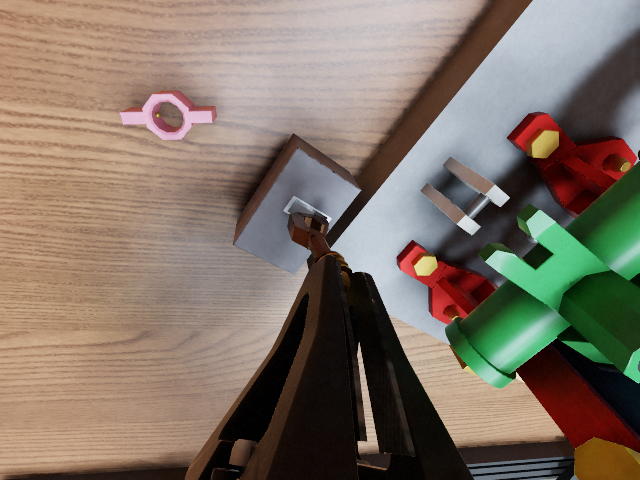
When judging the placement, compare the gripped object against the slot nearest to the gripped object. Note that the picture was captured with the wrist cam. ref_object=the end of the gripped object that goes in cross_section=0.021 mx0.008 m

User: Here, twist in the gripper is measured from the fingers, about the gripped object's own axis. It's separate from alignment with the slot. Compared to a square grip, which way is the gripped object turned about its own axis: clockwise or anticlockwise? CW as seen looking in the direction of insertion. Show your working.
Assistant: Across its leading end, its midline runs from (293, 218) to (317, 221)
Square in the fingers, that would run from (294, 215) to (316, 224)
So it's rolled about 15° anticlockwise
So: Anticlockwise
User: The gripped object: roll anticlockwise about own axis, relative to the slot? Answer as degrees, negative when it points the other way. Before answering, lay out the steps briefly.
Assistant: Across its leading end, its midline runs from (293, 218) to (317, 221)
Matched to the slot, that would run from (295, 213) to (315, 225)
So it's rolled about 22° anticlockwise
So: 22
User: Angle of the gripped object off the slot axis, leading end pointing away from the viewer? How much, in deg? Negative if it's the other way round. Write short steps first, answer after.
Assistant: If it were straight, the gripped object would be seen about 27° from end-on
It's seen about 22° from end-on
Its back end leans 27 - 22 = 5° toward the viewer, so its leading end points away from the viewer
So: 5
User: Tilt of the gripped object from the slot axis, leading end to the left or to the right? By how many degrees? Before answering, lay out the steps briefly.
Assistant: Leading end at (305, 219)
30 mm back along its center line: (315, 240)
If it were straight, that would be at (311, 247)
The difference has a component of 5.9 px to the right
At about 2.06 px/mm, that's 5.9 / 2.06 = 2.9 mm
Its back end leans asin(2.9 / 30) = 6° that way, so its leading end points to the left
So: Left, 6°
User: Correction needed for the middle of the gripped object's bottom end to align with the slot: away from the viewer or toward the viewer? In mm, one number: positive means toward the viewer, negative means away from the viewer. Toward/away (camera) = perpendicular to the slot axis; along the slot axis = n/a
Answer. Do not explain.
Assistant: 2.2
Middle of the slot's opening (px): (307, 214)
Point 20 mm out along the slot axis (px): (311, 231)
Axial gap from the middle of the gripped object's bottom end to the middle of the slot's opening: 1.4 mm
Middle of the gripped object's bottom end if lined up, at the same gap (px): (308, 215)
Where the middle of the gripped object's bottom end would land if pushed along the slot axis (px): (305, 218)
